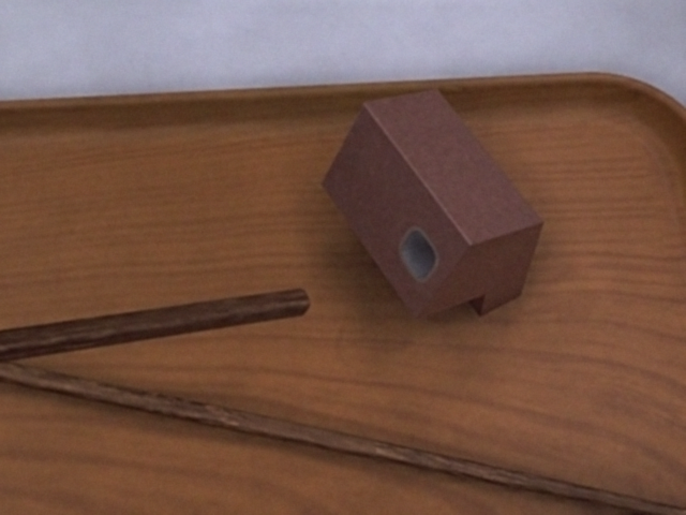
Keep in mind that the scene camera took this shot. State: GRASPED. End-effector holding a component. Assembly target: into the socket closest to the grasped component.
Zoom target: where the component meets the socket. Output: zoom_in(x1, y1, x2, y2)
zoom_in(220, 90, 550, 420)
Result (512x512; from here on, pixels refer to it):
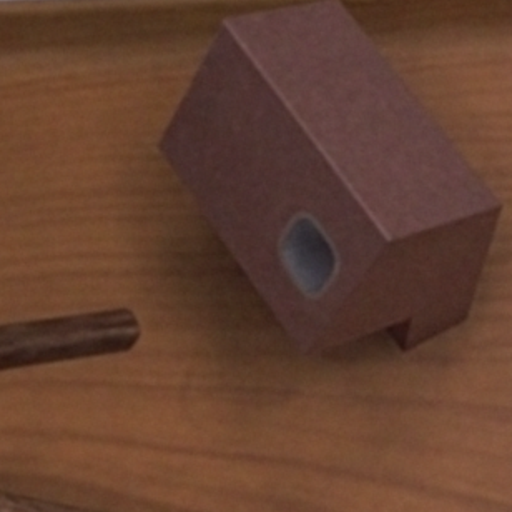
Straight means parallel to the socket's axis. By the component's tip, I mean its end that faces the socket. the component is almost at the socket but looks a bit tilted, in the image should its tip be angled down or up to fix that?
its tip should be angled up.
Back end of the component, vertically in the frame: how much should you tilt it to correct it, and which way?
8°, down
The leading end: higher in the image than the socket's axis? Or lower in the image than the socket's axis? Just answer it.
Lower
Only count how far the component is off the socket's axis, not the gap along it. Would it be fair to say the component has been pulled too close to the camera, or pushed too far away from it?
pushed
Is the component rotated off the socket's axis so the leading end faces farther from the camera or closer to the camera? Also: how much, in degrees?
1 degree closer
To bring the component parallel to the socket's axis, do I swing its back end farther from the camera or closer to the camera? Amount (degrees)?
1 degree closer
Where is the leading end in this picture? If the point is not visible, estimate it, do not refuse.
(130, 328)
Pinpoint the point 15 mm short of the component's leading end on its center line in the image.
(47, 341)
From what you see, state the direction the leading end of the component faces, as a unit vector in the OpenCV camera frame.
[0.82, -0.10, 0.57]
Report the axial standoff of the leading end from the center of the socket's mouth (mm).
35.1
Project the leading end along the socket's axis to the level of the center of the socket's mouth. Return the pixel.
(293, 276)
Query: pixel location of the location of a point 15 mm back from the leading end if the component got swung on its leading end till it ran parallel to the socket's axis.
(51, 354)
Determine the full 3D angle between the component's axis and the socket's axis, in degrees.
8
